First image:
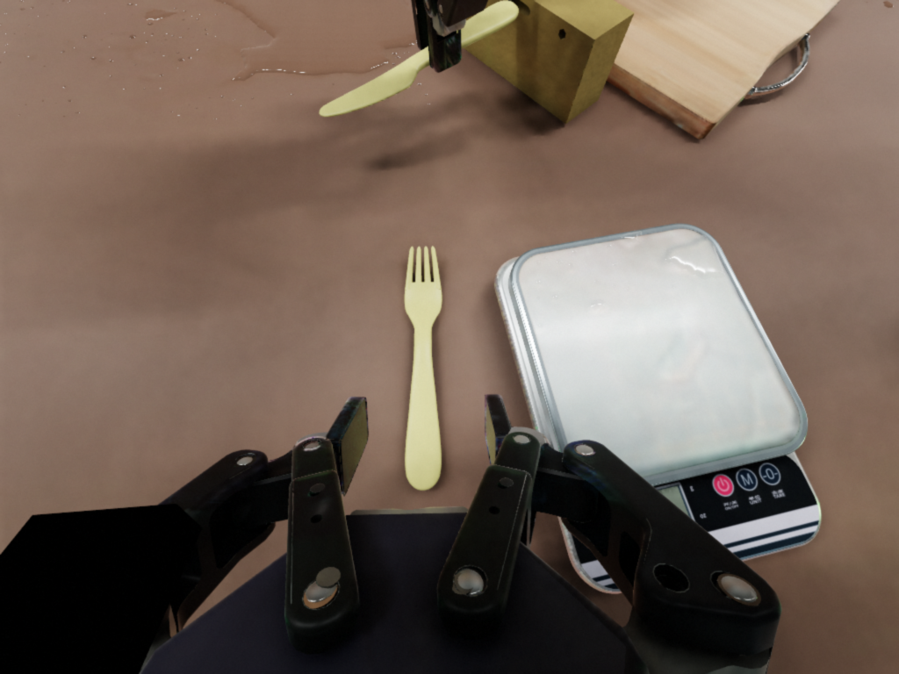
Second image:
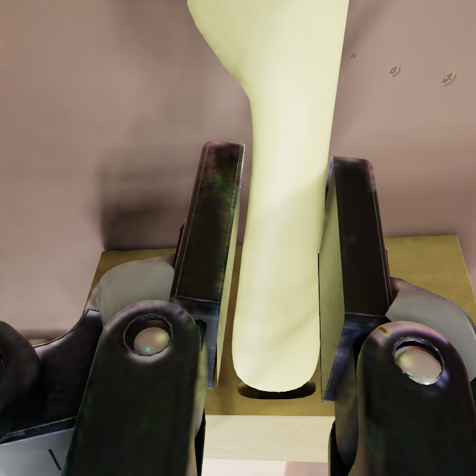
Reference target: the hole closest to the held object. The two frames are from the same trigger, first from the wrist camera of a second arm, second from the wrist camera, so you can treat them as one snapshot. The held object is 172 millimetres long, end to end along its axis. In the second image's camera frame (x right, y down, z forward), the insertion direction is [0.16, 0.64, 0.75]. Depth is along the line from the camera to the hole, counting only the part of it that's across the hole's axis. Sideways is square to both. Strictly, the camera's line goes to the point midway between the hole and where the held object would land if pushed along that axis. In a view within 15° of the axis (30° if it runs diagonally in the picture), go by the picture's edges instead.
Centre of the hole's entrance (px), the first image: [518, 5]
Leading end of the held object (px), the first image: [515, 5]
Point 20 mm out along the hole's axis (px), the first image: [500, 16]
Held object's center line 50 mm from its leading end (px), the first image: [461, 36]
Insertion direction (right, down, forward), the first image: [0.74, -0.63, 0.23]
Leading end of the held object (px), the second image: [272, 387]
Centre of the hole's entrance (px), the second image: [276, 388]
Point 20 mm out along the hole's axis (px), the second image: [268, 357]
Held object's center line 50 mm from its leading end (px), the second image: [282, 274]
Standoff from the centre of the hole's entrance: 4 mm
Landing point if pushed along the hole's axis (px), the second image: [273, 393]
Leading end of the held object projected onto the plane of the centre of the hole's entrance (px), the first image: [519, 3]

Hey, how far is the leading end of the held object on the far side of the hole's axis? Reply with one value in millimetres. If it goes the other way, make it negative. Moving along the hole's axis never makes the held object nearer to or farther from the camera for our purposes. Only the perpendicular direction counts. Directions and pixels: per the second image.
-2

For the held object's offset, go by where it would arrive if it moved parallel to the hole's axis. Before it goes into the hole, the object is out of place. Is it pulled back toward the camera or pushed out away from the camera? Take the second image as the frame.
Pulled back

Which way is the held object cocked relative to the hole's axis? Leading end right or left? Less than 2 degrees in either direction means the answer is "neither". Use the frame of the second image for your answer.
Left

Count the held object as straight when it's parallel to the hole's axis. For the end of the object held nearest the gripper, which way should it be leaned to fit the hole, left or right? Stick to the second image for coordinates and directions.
left

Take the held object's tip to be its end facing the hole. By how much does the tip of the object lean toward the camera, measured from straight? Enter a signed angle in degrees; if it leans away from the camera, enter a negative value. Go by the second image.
3°

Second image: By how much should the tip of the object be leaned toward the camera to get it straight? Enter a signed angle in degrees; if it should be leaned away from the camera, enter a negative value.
-3°

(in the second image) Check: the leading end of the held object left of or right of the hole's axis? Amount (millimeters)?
Left, 1 mm
